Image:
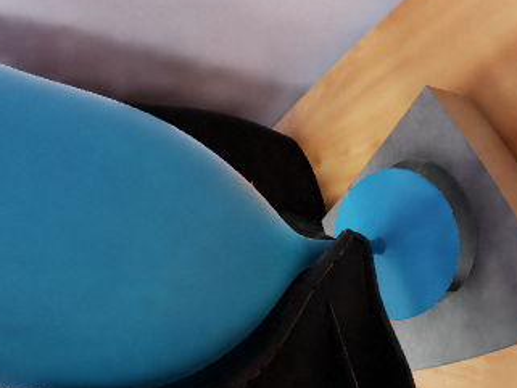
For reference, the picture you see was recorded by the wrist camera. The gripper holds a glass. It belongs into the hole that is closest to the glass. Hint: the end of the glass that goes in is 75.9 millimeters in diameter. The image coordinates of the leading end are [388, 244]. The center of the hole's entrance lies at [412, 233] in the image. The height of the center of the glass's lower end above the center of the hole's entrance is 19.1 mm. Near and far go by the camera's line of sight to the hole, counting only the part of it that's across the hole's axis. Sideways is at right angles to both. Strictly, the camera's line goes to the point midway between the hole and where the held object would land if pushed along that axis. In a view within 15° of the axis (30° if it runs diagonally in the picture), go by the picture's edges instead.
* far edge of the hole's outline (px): [369, 242]
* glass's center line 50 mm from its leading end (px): [306, 253]
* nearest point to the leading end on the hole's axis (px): [385, 238]
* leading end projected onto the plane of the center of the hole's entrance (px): [415, 238]

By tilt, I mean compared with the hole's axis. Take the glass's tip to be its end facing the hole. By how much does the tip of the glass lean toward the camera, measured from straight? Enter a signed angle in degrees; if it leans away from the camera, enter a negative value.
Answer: -13°

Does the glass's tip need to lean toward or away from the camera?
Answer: It needs to lean toward the camera.

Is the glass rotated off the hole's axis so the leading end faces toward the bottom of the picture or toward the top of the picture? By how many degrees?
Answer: down, 3°
